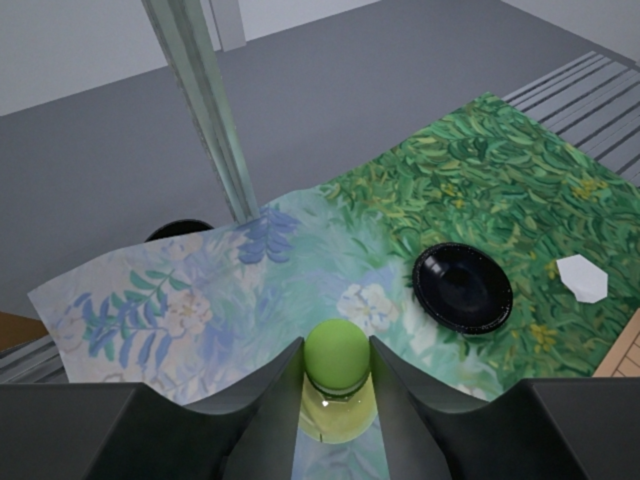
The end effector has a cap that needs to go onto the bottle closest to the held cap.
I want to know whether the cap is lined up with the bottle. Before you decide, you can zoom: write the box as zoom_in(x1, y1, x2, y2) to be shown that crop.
zoom_in(270, 300, 410, 440)
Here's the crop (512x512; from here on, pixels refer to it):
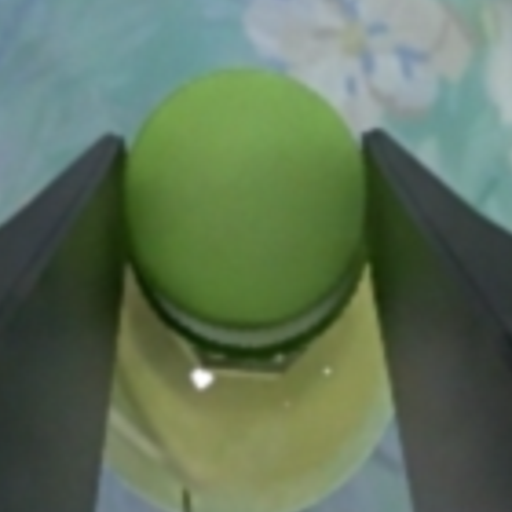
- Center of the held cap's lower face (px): (247, 219)
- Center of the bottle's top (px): (248, 268)
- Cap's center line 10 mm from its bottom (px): (245, 205)
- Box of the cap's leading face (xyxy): [124, 94, 371, 361]
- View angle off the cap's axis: 9.5°
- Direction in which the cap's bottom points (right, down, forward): [0.07, 0.53, 0.85]
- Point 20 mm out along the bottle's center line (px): (258, 247)
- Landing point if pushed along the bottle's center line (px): (243, 229)

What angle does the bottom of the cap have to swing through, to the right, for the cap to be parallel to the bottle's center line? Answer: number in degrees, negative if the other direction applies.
-4.4

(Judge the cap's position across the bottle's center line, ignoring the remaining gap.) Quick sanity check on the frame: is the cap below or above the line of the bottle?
Above

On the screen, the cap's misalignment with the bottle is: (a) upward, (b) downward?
(a) upward
